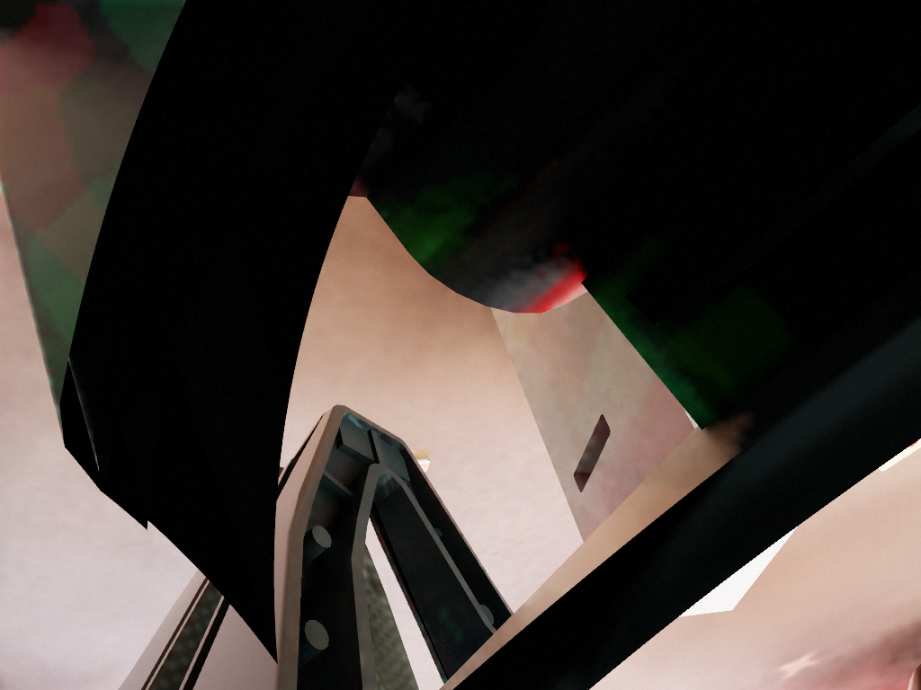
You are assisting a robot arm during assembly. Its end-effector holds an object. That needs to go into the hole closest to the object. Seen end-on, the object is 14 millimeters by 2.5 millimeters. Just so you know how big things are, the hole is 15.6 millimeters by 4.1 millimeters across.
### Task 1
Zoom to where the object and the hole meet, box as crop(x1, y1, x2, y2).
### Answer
crop(370, 300, 710, 640)
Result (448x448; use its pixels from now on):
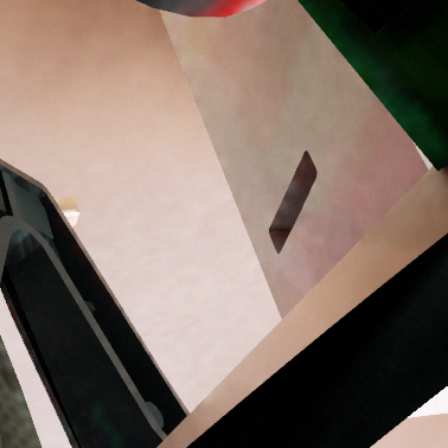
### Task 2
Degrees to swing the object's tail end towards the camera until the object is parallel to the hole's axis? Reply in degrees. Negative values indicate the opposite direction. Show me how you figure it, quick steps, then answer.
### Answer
If it were straight, the object would be seen about 74° from end-on
It's seen about 71° from end-on
Its tail end leans 74 - 71 = 3° nearer to the camera, so its leading end points further from the camera
Answer: -3
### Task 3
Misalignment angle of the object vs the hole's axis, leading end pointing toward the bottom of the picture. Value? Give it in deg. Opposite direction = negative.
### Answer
-4
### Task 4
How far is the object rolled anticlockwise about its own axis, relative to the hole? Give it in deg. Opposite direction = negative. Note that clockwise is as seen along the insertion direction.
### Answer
-3
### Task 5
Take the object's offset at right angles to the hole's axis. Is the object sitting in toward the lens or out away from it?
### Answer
in
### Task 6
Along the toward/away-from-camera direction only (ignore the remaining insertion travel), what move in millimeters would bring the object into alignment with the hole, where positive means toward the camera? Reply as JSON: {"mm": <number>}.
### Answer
{"mm": -0.7}
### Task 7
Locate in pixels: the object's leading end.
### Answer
(76, 211)
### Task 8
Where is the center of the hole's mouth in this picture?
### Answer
(292, 204)
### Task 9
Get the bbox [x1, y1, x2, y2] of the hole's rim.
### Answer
[269, 153, 317, 251]
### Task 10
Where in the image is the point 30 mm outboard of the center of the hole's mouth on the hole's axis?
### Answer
(54, 217)
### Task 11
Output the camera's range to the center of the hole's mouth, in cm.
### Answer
14.0 cm
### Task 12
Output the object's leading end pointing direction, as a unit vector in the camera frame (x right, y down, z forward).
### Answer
[0.93, -0.06, 0.37]
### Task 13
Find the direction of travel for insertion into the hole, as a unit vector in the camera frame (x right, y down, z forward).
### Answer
[0.95, -0.01, 0.31]
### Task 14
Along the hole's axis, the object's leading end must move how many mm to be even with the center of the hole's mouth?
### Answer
27.5 mm
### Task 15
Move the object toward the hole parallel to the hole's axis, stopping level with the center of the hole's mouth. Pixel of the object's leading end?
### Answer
(294, 199)
